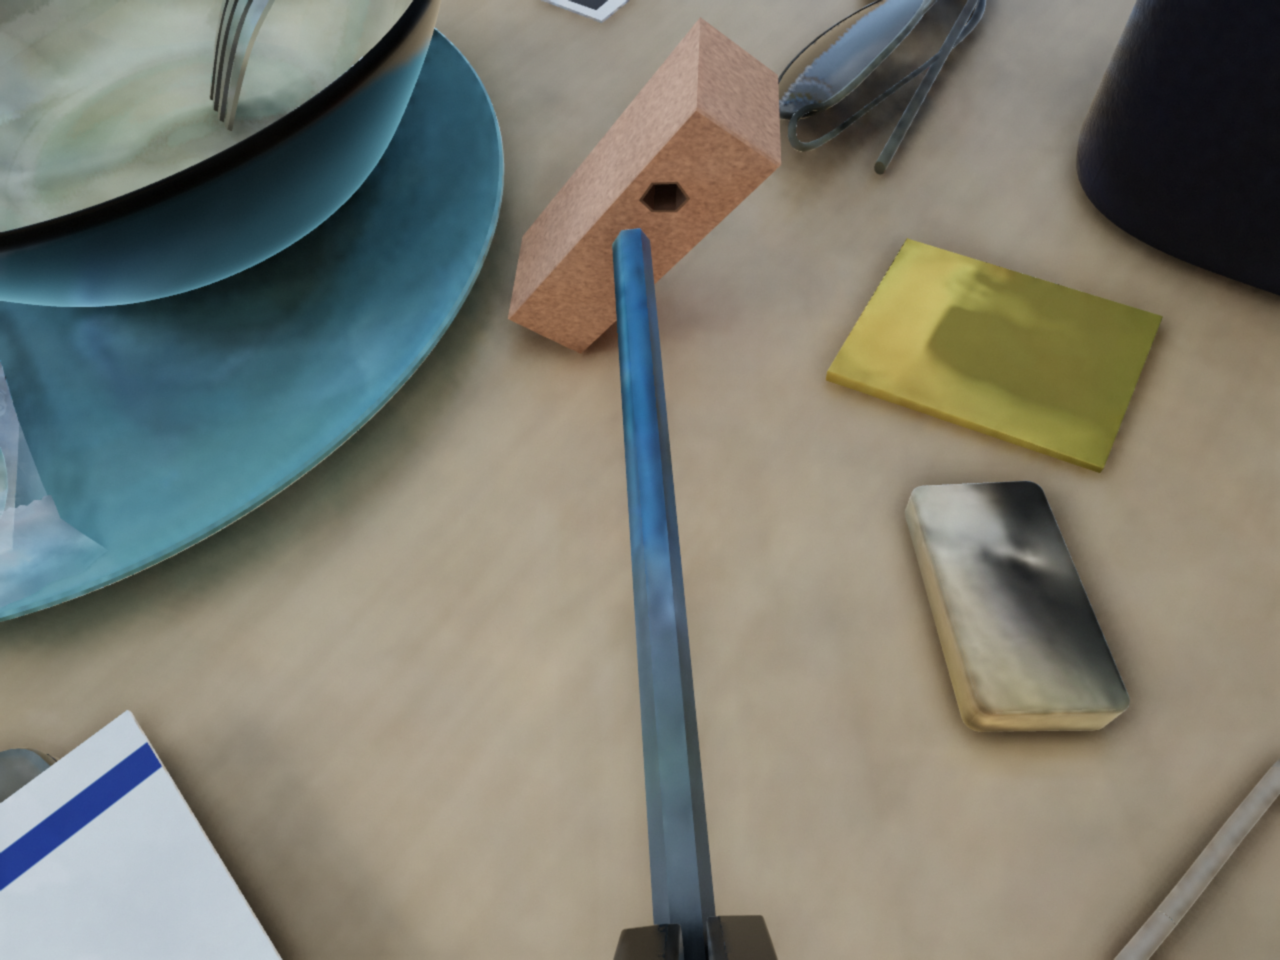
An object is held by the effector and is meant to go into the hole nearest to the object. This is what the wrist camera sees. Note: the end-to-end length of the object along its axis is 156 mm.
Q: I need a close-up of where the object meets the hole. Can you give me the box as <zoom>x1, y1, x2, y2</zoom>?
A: <zoom>470, 0, 810, 340</zoom>
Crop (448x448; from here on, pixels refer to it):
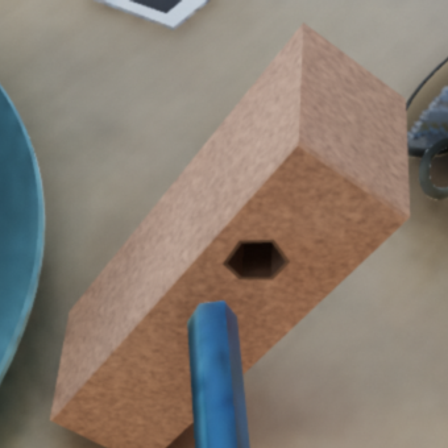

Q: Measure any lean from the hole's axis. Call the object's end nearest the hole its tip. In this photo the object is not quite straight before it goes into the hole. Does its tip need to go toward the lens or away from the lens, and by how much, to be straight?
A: Toward the lens, 3°

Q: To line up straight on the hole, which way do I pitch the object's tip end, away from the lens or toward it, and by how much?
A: Toward the lens, 3°
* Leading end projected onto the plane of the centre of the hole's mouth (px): (220,224)
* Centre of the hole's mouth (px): (256,260)
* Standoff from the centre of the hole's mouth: 21 mm
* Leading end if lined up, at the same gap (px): (250,349)
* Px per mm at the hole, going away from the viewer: 4.7

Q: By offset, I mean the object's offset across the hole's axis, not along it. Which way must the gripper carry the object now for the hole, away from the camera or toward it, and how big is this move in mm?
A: Away from the camera, 7 mm.

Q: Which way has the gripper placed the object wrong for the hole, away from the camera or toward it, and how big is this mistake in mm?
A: Toward the camera, 7 mm.
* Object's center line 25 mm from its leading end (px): (221,434)

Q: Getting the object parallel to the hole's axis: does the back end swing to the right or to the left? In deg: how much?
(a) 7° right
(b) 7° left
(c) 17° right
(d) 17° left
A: b

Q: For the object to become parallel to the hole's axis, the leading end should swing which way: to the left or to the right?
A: Right
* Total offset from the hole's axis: 9 mm
